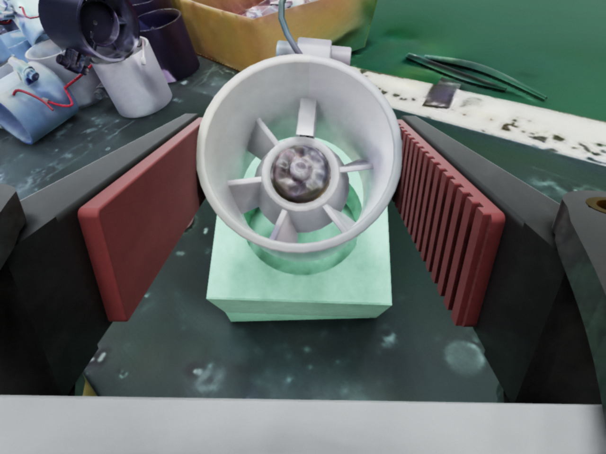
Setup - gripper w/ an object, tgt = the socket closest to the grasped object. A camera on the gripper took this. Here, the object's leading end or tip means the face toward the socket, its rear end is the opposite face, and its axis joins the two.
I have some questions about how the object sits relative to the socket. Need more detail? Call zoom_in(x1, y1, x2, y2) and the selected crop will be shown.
zoom_in(160, 20, 520, 380)
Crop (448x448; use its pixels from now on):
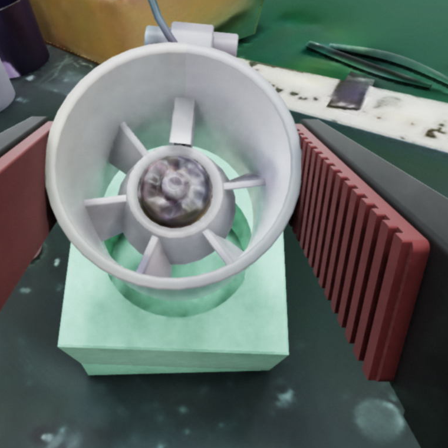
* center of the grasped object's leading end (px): (176,217)
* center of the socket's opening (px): (177,243)
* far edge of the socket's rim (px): (175,178)
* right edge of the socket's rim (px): (252,240)
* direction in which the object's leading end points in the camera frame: [0.01, 0.14, 0.99]
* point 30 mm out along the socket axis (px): (176,208)
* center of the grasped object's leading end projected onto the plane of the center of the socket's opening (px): (177,244)
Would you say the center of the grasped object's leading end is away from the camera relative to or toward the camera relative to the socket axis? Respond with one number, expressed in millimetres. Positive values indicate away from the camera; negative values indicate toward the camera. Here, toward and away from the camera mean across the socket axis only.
-0.2
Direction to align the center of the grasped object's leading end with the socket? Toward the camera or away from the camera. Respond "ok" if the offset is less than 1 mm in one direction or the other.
ok
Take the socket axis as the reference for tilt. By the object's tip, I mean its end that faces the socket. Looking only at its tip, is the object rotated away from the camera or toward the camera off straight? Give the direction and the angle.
Away from the camera, 13°
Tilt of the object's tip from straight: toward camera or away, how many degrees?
Away, 13°
